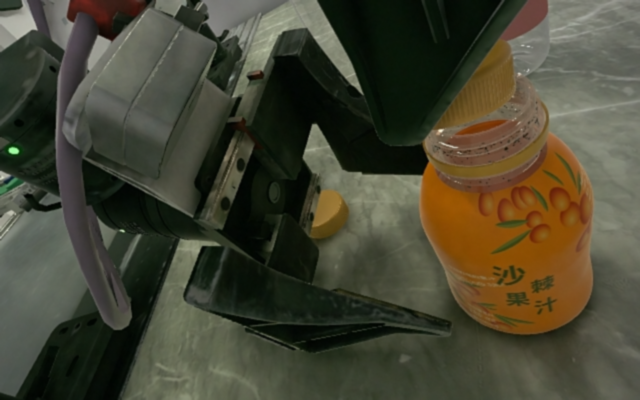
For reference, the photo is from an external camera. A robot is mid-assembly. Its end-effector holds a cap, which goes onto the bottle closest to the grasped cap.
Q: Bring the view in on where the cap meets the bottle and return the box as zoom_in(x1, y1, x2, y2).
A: zoom_in(300, 0, 600, 300)
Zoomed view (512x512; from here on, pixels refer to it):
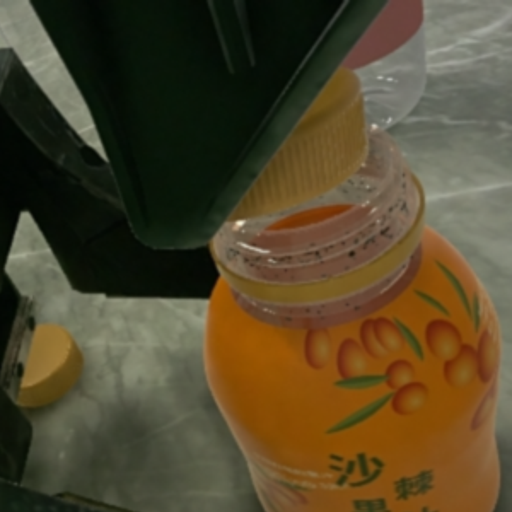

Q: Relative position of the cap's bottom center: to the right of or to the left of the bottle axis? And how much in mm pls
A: left, 8.2 mm

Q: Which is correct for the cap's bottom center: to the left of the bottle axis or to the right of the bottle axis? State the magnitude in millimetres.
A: left, 8.2 mm

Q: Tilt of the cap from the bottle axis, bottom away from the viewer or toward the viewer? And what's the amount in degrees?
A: toward, 11°

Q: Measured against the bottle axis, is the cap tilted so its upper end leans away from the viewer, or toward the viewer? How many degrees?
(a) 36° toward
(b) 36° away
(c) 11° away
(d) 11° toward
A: c

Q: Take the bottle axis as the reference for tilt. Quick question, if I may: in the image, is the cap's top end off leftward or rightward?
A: It is off 5° rightward.

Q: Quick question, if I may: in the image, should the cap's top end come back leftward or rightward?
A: It should come back 5° leftward.

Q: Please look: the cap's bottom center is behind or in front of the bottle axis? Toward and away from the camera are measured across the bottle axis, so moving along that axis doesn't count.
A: in front

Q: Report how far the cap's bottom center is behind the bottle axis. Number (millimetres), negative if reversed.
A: -1.8
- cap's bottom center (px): (249, 171)
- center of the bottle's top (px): (298, 174)
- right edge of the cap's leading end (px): (366, 141)
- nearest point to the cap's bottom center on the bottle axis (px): (293, 151)
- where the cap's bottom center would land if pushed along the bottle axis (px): (256, 193)
